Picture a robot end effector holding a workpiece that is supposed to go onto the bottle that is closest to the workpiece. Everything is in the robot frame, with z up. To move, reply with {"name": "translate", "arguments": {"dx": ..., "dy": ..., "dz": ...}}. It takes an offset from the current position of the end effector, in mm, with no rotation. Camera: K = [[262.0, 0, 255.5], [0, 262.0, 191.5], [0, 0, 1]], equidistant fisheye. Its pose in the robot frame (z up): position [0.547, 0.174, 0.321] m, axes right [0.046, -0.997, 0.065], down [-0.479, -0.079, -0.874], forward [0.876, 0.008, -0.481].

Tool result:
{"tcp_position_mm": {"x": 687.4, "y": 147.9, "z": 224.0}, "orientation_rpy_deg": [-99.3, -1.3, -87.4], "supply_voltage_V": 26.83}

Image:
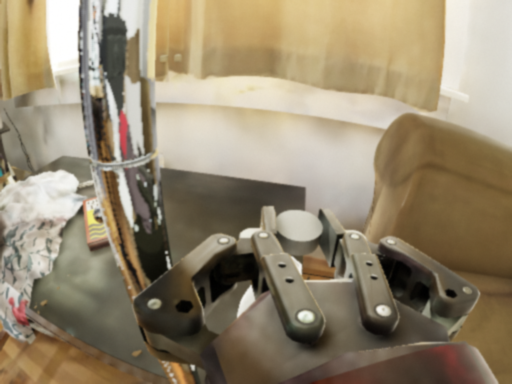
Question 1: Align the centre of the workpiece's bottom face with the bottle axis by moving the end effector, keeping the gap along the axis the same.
{"name": "translate", "arguments": {"dx": -5.5, "dy": 5.2, "dz": 0.0}}
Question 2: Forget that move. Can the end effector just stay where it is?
{"name": "translate", "arguments": {"dx": 0.0, "dy": 0.0, "dz": 0.0}}
